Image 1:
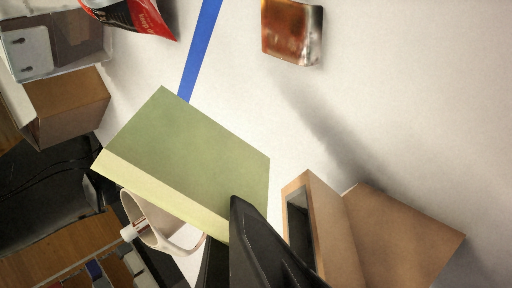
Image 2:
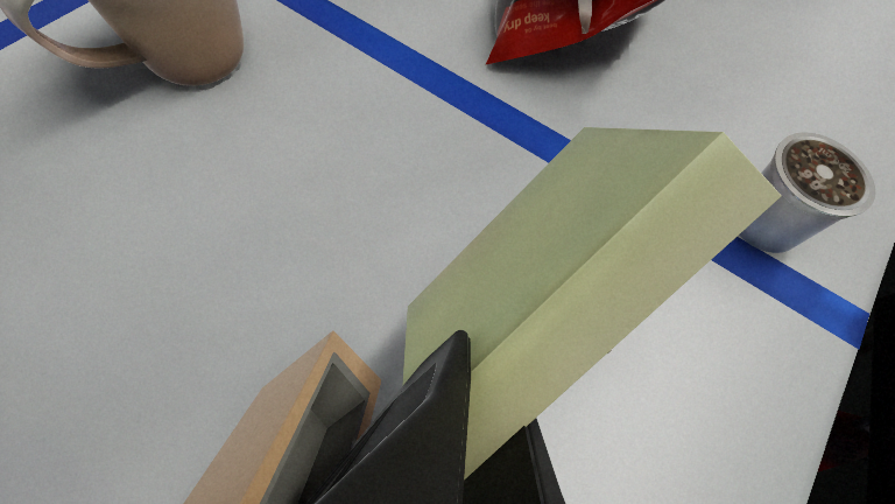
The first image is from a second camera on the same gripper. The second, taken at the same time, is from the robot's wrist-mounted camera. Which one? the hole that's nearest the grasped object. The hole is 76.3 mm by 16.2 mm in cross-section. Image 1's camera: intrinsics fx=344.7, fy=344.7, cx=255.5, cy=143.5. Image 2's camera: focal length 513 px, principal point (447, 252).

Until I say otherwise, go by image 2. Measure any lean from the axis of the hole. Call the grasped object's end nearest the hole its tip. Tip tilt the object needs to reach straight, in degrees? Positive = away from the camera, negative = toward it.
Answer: +2°

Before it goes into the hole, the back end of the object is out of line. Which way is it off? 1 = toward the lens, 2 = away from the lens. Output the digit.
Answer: 2

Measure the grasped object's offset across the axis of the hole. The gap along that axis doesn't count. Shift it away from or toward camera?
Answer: Toward

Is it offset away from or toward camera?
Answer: Away

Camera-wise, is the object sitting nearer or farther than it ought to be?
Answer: farther

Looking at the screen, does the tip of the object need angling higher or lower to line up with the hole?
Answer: Higher

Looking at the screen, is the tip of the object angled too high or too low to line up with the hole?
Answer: Too low

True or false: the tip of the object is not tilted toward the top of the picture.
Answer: True
